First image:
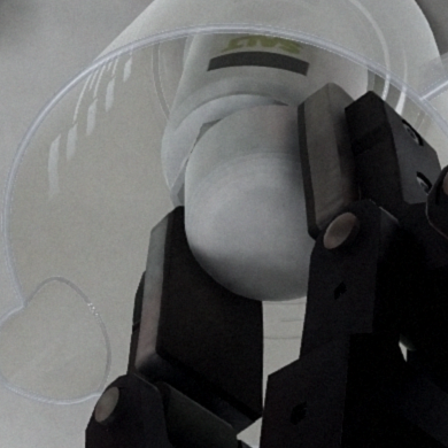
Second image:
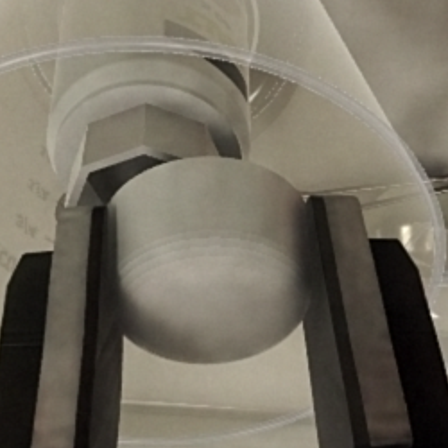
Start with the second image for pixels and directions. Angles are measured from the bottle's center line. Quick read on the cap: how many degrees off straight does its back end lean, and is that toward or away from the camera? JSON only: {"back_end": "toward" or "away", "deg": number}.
{"back_end": "away", "deg": 3.8}

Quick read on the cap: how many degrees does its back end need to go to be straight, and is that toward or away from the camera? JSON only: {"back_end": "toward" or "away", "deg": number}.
{"back_end": "toward", "deg": 3.8}

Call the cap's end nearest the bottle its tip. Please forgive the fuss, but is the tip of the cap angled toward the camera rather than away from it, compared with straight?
Yes

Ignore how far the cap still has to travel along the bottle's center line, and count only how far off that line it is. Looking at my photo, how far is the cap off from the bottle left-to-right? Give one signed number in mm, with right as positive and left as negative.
+9 mm
